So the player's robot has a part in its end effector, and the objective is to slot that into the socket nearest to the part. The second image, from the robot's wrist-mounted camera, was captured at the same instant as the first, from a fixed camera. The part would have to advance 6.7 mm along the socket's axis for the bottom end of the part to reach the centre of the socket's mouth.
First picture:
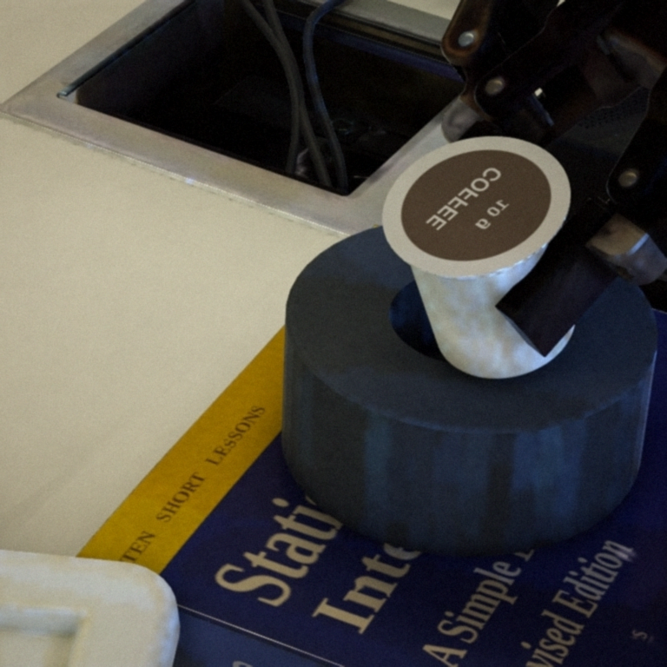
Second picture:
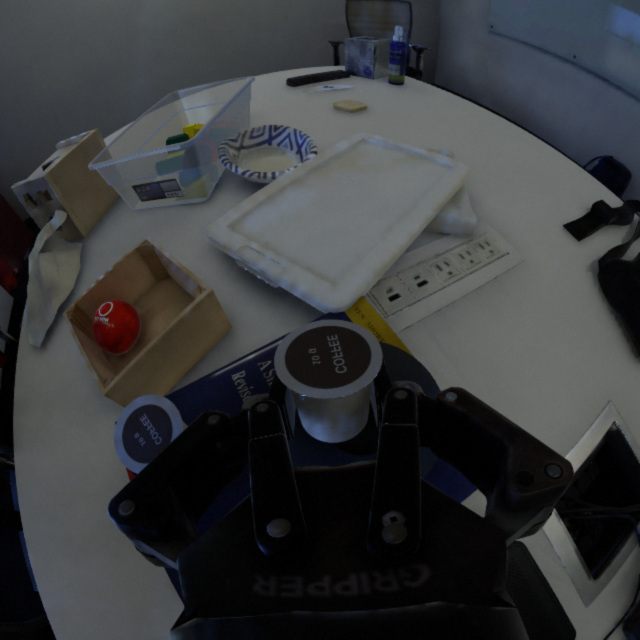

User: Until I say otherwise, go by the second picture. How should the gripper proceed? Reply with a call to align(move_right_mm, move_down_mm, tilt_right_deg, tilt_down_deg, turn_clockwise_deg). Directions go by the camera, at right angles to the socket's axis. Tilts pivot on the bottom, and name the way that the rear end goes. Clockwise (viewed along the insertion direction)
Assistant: align(15.5, 0.4, 2, 19, 0)
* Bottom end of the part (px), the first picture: x=506, y=326
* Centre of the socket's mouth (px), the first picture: x=471, y=316
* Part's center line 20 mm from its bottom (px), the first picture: x=493, y=275
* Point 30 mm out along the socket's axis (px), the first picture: x=479, y=224
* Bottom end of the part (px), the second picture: x=334, y=413
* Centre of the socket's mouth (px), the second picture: x=361, y=416
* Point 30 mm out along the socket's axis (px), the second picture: x=365, y=401
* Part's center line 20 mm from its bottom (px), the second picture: x=331, y=391
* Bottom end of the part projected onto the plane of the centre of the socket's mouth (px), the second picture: x=334, y=416
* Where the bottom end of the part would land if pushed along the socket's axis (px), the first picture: x=503, y=346
